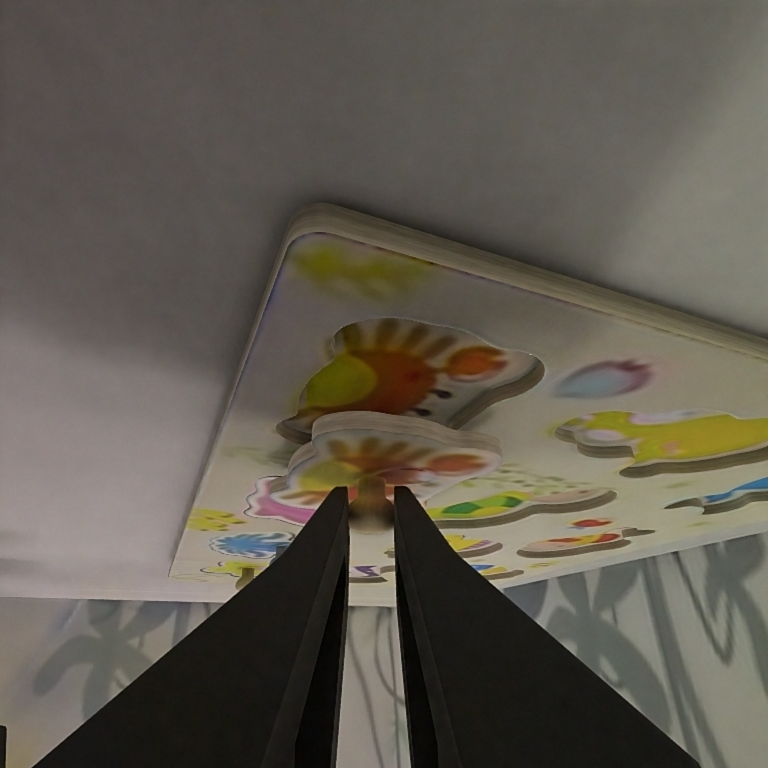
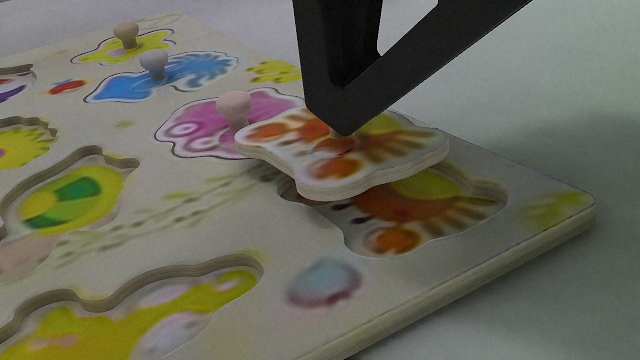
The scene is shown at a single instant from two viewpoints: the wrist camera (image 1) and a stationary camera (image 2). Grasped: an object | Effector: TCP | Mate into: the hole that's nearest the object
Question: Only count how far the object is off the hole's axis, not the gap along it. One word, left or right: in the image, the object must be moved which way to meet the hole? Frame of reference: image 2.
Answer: right
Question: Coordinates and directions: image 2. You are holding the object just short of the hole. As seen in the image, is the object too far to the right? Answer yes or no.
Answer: No
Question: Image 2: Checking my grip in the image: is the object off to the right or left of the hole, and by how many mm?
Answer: Left, 11 mm
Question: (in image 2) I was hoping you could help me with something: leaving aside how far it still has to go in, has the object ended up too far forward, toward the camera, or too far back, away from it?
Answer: back
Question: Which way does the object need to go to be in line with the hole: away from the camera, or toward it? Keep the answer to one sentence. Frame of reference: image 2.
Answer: It needs to go toward the camera.
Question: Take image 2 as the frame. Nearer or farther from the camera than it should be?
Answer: farther
